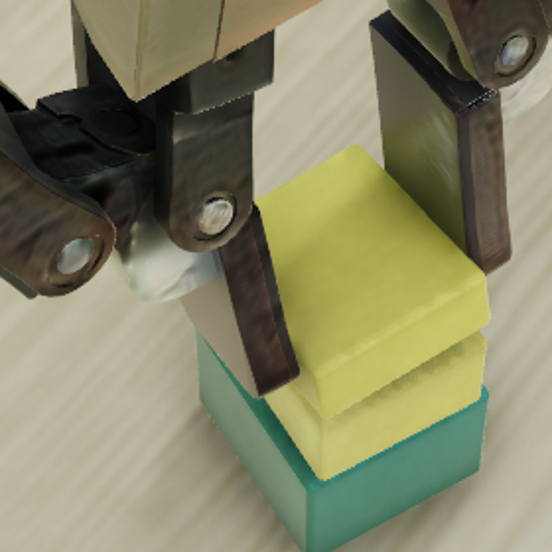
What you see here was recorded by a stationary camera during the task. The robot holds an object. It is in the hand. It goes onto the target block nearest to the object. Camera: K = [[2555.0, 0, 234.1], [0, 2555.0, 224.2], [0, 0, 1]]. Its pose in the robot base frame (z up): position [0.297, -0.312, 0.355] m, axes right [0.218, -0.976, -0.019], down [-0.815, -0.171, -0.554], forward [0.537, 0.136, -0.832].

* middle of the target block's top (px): [347, 301]
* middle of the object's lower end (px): [346, 302]
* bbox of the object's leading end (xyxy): [203, 189, 494, 425]
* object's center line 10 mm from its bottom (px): [338, 257]
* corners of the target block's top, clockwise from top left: [207, 261], [371, 180], [491, 341], [322, 429]
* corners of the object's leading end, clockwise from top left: [203, 281], [365, 189], [494, 324], [325, 425]
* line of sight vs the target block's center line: 32°
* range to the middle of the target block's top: 36.9 cm
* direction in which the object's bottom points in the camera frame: [0.15, 0.65, 0.74]
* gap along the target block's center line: 6.8 mm
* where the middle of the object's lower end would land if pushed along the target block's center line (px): [345, 327]
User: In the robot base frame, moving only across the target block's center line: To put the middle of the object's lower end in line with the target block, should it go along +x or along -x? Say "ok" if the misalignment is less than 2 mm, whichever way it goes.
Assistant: +x
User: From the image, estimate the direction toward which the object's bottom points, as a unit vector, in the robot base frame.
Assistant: [-0.10, -0.16, -0.98]
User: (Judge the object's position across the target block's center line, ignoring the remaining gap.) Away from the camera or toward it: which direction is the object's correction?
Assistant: Away from the camera.
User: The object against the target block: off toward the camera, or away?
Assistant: toward the camera
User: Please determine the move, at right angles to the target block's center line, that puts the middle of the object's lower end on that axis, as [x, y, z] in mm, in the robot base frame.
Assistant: [4.5, 0.6, 0.0]
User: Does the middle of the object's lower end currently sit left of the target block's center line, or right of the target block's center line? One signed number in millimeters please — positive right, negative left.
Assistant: -0.2
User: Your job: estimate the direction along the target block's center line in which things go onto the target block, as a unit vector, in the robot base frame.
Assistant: [0.00, 0.00, -1.00]
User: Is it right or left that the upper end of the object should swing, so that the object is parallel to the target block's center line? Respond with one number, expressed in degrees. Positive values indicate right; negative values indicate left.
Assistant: 8
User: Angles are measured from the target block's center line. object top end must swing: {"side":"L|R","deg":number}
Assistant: {"side":"R","deg":8}
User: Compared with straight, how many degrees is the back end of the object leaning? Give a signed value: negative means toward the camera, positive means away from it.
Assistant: +7°
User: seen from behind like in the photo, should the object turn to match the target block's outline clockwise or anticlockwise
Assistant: clockwise
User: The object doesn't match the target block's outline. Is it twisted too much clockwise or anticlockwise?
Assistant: anticlockwise
